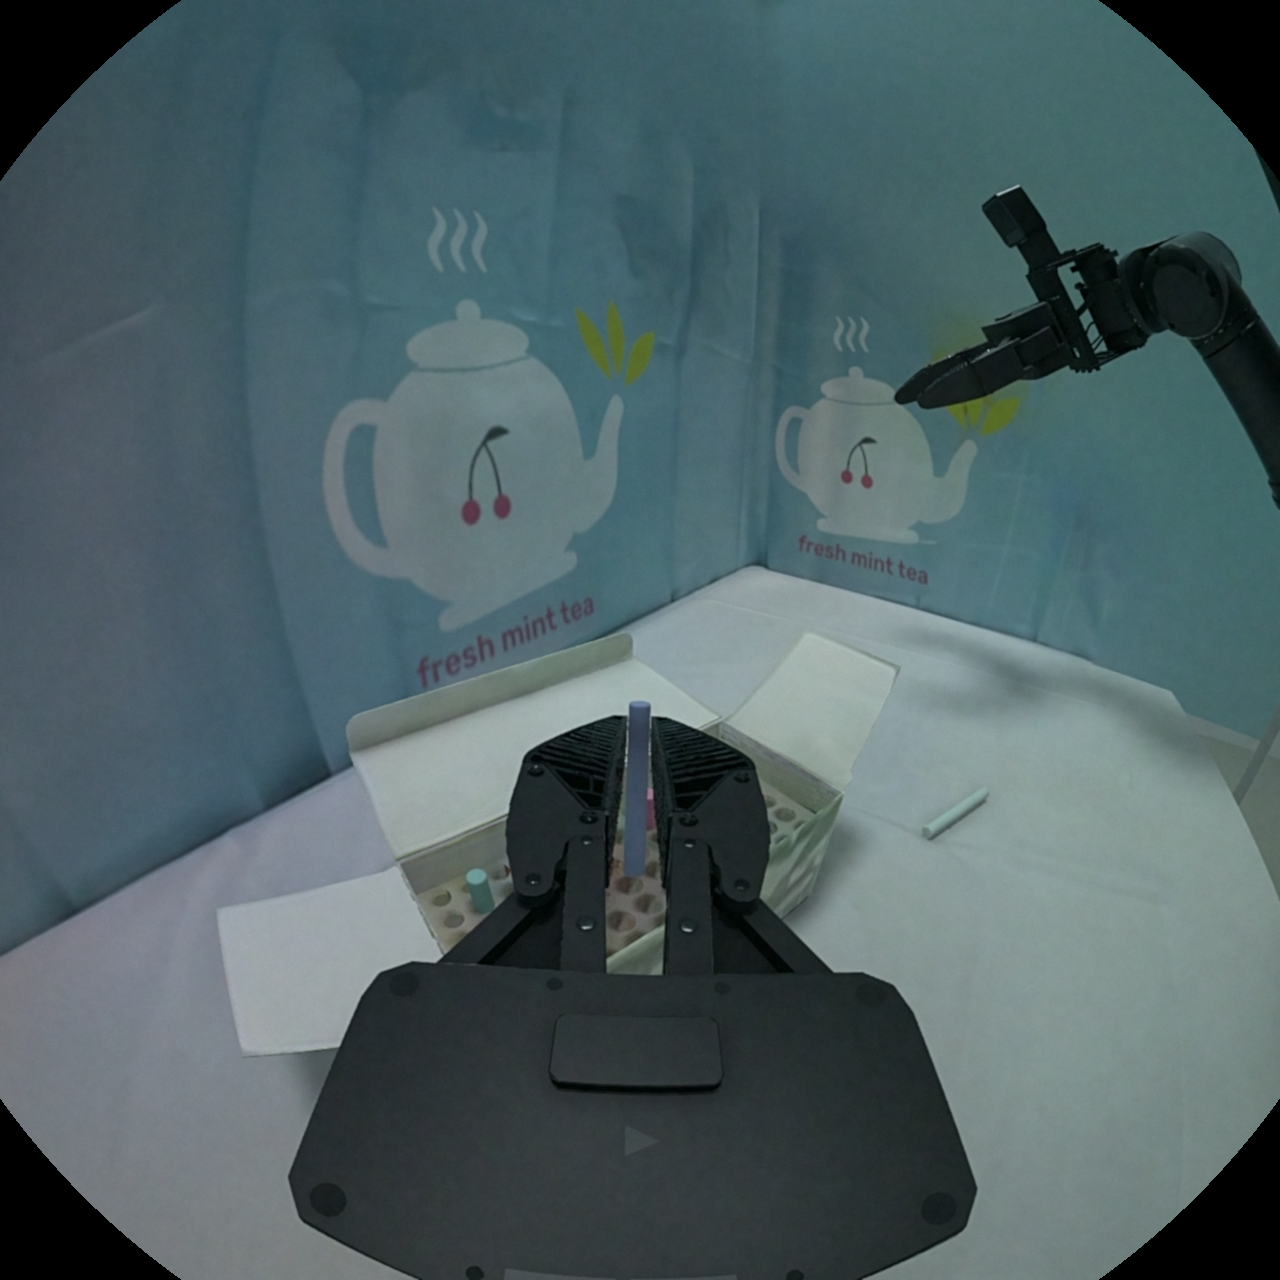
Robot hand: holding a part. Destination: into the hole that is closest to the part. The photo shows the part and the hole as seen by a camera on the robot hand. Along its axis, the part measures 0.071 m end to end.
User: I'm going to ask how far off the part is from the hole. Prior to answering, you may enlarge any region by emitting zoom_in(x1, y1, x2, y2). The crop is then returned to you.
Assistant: zoom_in(570, 780, 700, 910)
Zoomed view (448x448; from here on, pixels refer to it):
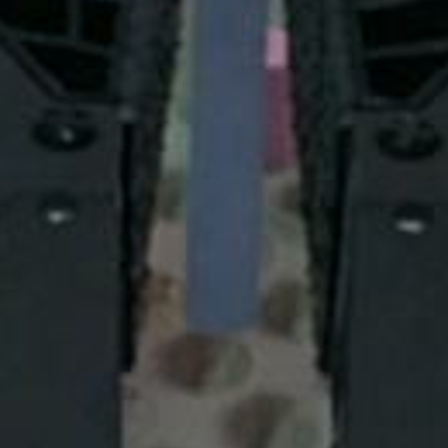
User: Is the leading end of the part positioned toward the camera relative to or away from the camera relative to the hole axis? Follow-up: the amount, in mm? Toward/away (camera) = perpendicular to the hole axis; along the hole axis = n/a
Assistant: away, 3.8 mm
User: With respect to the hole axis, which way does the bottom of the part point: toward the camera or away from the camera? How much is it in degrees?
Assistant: toward, 17°
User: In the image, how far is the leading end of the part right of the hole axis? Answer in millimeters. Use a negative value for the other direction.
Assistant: 0.3
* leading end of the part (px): (220, 315)
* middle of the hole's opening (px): (216, 363)
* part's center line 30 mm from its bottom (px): (228, 88)
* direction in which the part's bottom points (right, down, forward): [-0.03, 0.99, 0.14]
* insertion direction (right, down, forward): [-0.02, 0.90, 0.43]
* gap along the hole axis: 4.5 mm
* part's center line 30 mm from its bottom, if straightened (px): (224, 135)
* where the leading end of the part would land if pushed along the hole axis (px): (219, 339)
